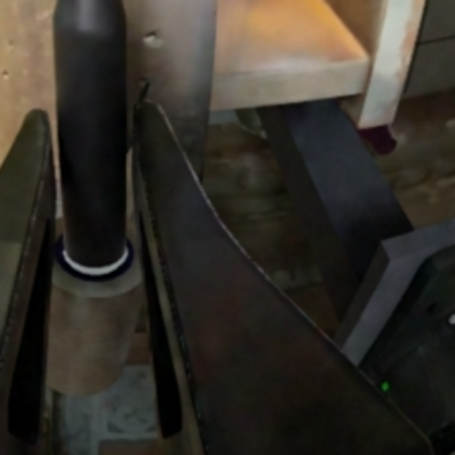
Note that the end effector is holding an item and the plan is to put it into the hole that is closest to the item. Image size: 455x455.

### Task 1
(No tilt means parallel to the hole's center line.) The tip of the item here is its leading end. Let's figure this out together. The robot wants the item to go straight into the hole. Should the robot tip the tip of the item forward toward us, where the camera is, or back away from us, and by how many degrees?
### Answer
Back away from us, 7 degrees.

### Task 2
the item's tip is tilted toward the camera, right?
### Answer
yes

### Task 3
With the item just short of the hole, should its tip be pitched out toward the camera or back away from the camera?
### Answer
Back away from the camera

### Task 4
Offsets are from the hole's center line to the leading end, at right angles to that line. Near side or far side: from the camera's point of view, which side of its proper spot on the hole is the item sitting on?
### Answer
Near side

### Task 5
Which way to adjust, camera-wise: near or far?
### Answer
Far.

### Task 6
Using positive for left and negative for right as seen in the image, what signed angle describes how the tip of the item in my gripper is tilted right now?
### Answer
-6°

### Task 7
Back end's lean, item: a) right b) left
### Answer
b
